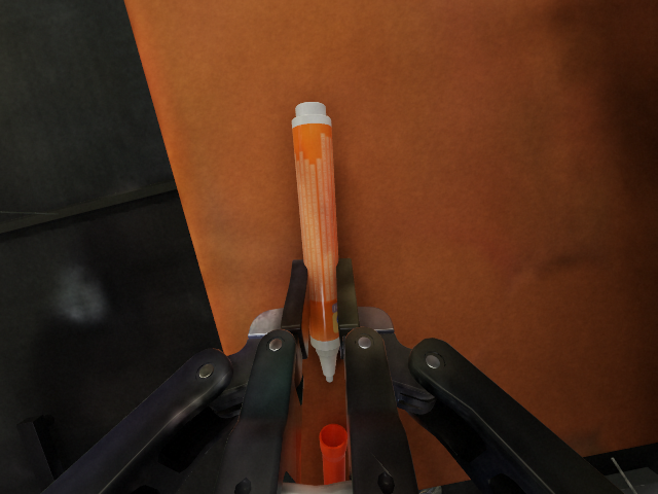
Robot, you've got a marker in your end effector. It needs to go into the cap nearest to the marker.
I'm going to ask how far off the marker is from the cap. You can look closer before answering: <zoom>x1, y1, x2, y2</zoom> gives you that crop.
<zoom>200, 300, 390, 490</zoom>
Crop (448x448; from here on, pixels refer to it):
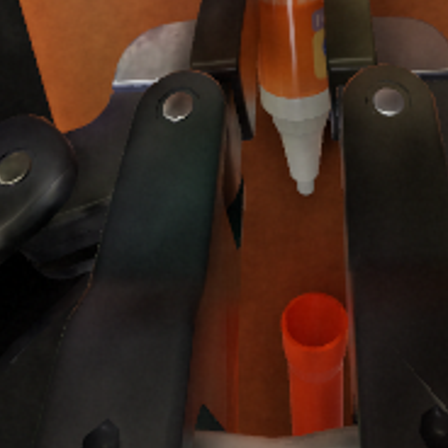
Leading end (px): [306, 191]
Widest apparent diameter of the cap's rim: 57 px
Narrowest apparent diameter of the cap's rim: 51 px
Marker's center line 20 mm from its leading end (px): [300, 112]
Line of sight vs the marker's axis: 47 deg
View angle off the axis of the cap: 45 deg
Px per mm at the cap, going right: 4.5
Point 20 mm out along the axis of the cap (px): [311, 236]
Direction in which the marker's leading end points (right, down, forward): [0.06, 0.97, 0.23]
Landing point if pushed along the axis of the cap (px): [309, 314]

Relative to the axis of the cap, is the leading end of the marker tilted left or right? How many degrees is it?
2 deg right

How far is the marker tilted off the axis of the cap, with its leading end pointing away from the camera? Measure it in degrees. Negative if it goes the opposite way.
8

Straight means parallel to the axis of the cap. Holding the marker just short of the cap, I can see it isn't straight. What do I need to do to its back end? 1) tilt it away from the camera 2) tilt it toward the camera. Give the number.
1

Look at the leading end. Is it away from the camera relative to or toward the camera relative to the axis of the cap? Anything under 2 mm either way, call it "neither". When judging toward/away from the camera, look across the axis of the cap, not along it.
neither

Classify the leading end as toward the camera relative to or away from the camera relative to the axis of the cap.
Away

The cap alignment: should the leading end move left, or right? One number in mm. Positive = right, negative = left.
1
